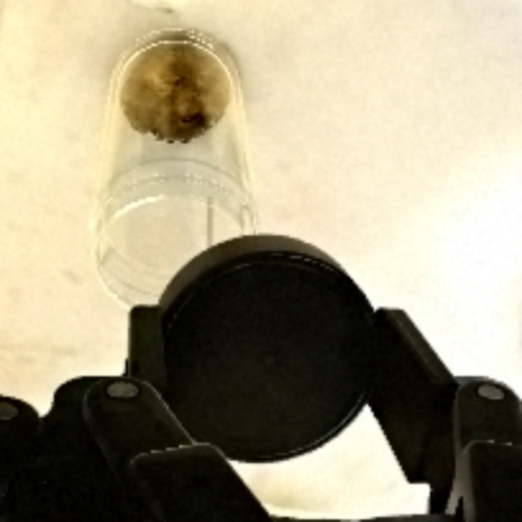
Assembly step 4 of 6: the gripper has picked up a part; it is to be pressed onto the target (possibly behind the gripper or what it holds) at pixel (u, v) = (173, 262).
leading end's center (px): x=259, y=339
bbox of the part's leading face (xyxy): [149, 233, 365, 434]
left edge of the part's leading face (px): x=149, y=345
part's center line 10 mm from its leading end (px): x=266, y=357
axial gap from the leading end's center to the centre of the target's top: 32 mm
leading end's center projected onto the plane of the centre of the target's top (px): x=252, y=250

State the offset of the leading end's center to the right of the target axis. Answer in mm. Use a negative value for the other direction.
21

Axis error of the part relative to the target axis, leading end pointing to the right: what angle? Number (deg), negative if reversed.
-5

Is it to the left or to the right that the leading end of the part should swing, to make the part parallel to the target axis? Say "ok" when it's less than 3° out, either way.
right

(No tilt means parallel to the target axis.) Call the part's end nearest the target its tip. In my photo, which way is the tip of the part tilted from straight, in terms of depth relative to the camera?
Away from the camera

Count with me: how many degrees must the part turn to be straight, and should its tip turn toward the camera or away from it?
22 degrees, toward the camera.

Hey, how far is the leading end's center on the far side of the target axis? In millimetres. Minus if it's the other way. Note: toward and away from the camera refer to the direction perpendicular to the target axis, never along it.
-3

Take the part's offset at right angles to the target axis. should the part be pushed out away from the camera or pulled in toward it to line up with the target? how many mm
pushed out away from the camera, 3 mm
